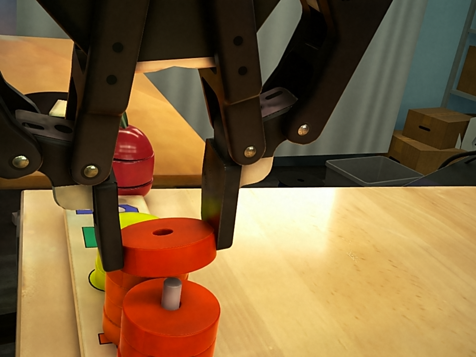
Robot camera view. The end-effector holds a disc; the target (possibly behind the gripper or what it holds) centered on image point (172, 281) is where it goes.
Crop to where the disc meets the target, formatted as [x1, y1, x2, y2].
[80, 177, 260, 357]
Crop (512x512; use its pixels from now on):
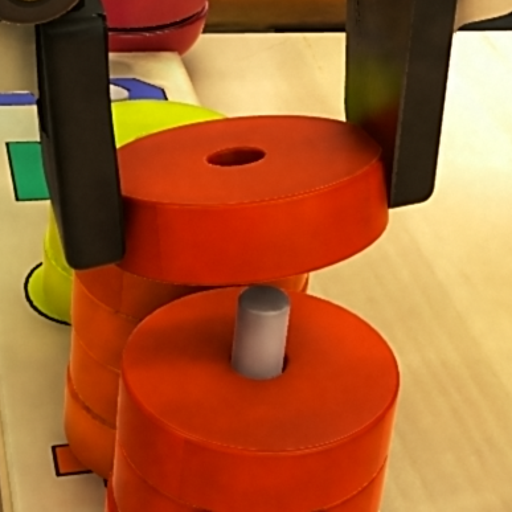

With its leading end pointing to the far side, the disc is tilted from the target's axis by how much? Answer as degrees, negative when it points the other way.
-10

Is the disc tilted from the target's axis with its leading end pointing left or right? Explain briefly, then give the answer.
Leading end at (247, 230)
10 mm back along its center line: (241, 156)
If it were straight, that would be at (254, 162)
The difference has a component of 14.2 px left
At about 7.89 px/mm, that's 14.2 / 7.89 = 1.8 mm
Its tail end leans asin(1.8 / 10) = 10° that way, so its leading end points right
Answer: Right

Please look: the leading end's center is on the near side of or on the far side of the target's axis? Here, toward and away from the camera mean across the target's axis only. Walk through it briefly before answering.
Leading end at (247, 230), target at (264, 297)
Gap along the axis ≈ 8.2 mm
Pushed straight on, it lands at (241, 284)
Its miss has a component of 10.6 px to the far side
Scale that way ≈ 4.25 px/mm
Offset = 10.6 / 4.25 = 2.5 mm
Answer: Far side
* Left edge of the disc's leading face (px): (102, 241)
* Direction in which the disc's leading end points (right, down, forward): [0.05, 0.98, 0.21]
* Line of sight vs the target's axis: 57°
